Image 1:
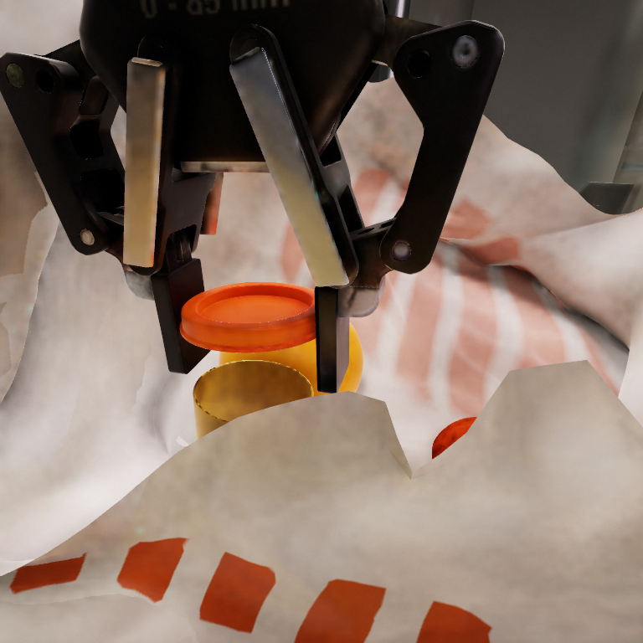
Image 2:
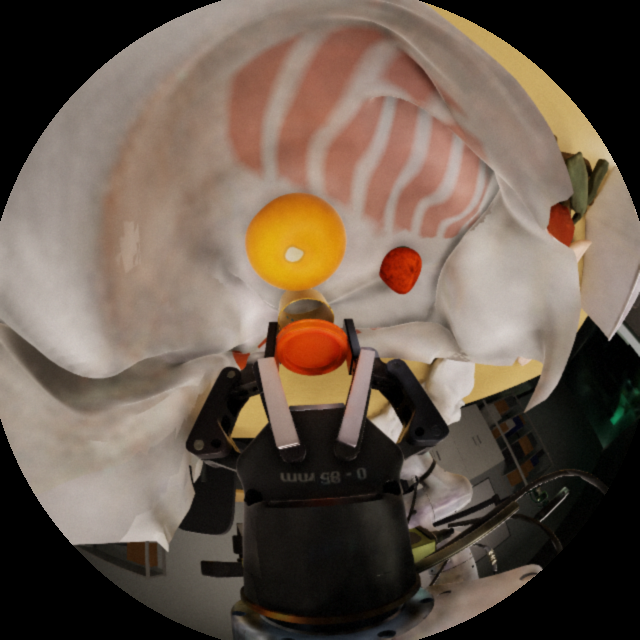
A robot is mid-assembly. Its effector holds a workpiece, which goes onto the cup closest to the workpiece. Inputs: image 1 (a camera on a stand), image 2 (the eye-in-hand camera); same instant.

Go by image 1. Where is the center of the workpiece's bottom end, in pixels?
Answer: (257, 322)
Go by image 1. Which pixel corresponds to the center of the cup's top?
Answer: (254, 388)
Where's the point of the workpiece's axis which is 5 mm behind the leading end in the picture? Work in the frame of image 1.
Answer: (255, 309)
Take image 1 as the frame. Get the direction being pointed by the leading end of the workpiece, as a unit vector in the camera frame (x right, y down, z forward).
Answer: [0.04, 0.93, 0.36]
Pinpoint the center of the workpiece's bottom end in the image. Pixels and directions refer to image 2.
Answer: (312, 346)
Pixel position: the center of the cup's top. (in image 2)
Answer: (306, 321)
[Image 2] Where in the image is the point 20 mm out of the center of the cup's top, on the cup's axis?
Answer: (309, 338)
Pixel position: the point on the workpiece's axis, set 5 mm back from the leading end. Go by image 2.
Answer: (312, 351)
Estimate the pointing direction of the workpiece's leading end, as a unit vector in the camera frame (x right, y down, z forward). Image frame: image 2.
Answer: [-0.04, -0.62, 0.79]
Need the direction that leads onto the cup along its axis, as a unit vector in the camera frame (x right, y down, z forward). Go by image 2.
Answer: [-0.16, -0.62, 0.77]
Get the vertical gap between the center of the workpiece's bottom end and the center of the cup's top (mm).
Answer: 28.1 mm
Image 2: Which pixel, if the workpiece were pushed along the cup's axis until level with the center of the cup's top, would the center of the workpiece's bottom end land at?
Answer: (307, 321)
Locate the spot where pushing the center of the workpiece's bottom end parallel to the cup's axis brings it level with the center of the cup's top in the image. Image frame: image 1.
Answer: (255, 389)
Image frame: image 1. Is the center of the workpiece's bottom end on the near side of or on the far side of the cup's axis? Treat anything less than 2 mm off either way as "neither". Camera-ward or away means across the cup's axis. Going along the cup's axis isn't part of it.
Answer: neither
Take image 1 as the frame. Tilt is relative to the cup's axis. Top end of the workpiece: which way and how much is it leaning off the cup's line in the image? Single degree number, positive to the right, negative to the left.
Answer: -5.9°
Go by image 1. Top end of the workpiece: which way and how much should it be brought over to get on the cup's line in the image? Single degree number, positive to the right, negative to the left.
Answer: 5.9°
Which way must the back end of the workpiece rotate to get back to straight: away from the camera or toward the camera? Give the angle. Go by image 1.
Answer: Toward the camera, 3.6°
